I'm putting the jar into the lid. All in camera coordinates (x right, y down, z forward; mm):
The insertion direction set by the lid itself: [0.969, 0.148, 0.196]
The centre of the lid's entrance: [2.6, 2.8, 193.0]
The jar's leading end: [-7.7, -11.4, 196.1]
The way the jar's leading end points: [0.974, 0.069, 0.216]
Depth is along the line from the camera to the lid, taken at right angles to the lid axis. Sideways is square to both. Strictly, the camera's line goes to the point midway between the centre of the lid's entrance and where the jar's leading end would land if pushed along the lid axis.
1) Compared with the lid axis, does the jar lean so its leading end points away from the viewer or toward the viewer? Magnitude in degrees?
1 degree away

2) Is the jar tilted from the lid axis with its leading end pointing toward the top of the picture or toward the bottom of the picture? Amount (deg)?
4 degrees up

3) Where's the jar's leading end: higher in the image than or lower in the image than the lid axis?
Higher

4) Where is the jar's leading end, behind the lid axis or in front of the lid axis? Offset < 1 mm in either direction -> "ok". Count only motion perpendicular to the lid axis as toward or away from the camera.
Behind
